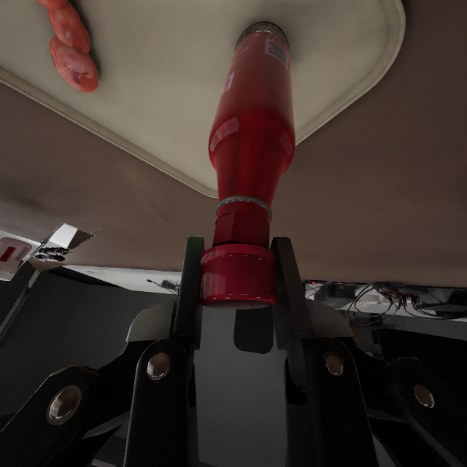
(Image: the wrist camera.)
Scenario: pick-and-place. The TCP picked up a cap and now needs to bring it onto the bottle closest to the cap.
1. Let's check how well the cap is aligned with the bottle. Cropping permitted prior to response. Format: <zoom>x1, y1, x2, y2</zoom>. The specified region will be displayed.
<zoom>160, 220, 290, 350</zoom>
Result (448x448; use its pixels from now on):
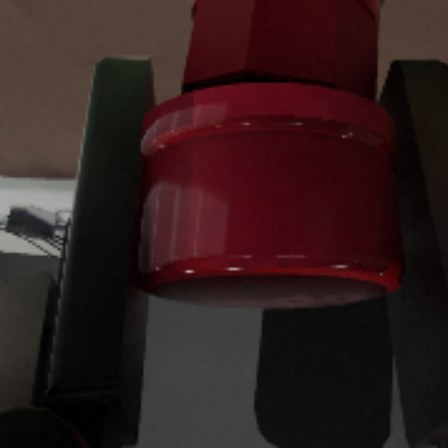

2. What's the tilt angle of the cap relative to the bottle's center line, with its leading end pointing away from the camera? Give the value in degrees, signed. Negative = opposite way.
0

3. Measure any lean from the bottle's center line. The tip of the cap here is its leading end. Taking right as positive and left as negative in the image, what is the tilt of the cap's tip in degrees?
-7°

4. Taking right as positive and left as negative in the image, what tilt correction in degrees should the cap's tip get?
7°
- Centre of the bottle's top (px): [274, 114]
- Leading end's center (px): [266, 135]
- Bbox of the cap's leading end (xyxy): [138, 82, 394, 172]
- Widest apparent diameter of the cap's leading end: 256 px
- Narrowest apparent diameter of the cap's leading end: 91 px
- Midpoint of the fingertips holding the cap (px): [260, 101]
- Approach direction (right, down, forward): [0.12, -0.88, 0.47]
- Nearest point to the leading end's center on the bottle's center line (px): [271, 140]
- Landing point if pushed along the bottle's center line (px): [269, 109]
